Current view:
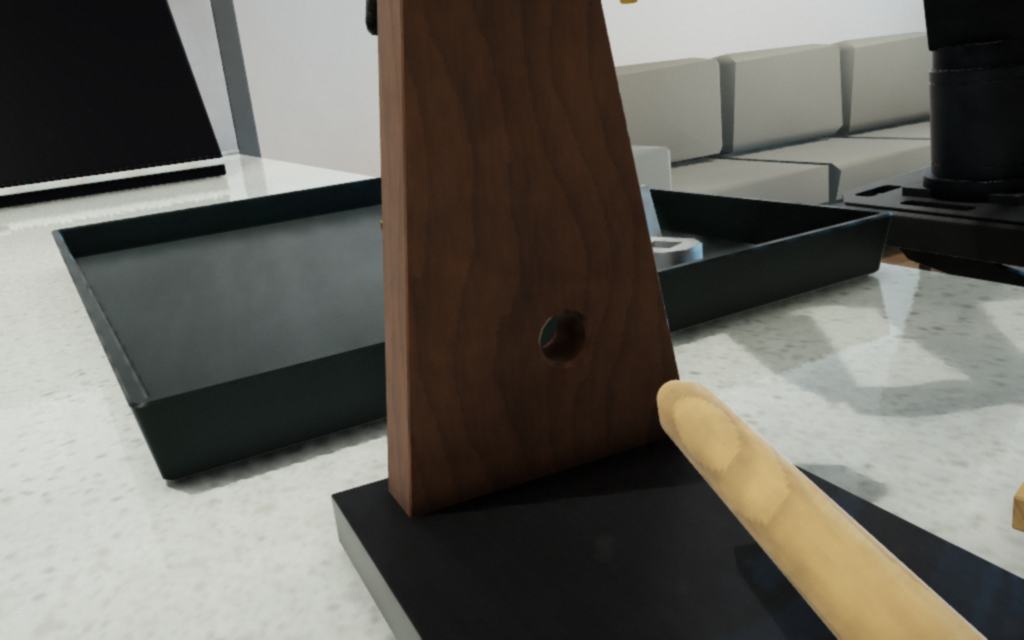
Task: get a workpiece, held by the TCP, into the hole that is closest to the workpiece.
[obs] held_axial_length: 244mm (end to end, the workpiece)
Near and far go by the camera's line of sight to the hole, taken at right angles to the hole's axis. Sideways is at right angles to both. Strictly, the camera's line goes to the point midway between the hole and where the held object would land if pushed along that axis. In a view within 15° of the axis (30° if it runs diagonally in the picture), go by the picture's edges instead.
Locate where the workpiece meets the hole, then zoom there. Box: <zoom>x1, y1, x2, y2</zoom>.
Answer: <zoom>460, 100, 900, 540</zoom>
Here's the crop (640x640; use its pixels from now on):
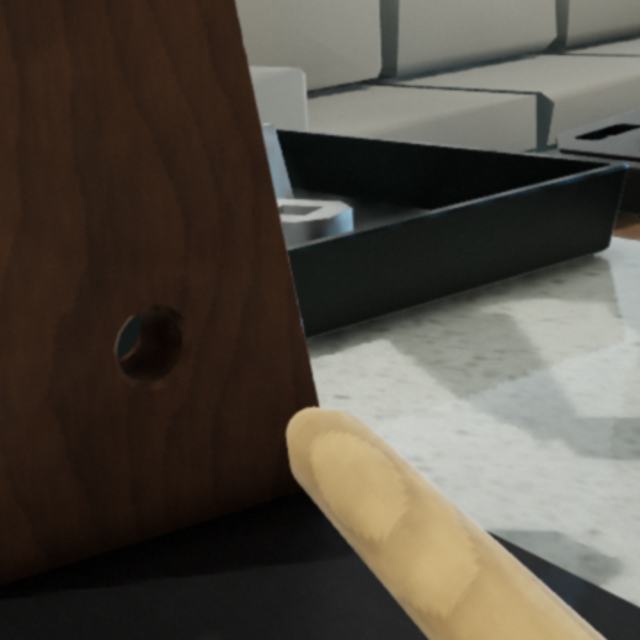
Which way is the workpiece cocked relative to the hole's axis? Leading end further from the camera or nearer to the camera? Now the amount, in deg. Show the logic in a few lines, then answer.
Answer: Leading end at [311, 432]
30 mm back along its center line: [443, 568]
If it were straight, that would be at [554, 551]
The difference has a component of 76.2 px nearer to the camera
At about 9.69 px/mm, that's 76.2 / 9.69 = 7.9 mm
Its back end leans asin(7.9 / 30) = 15° that way, so its leading end points further from the camera
=> 15° further
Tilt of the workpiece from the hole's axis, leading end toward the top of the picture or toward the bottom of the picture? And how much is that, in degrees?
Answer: 9° up
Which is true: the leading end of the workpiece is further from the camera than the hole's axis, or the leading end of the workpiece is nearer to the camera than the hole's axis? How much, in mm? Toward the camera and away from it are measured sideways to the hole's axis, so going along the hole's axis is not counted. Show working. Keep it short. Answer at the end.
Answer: Leading end at [311, 432], hole at [153, 348]
Gap along the axis ≈ 32.5 mm
Pushed straight in, it lands at [147, 351]
Its miss has a component of 3.7 px nearer to the camera
Scale that way ≈ 7.3 px/mm
Offset = 3.7 / 7.3 = 0.5 mm
=> 0.5 mm nearer
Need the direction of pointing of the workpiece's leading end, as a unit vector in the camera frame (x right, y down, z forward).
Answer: [-0.13, -0.24, 0.96]
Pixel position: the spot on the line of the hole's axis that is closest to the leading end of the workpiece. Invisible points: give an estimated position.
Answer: [318, 427]
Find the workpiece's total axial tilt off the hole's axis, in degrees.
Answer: 18
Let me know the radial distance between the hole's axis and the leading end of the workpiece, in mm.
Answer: 0.8
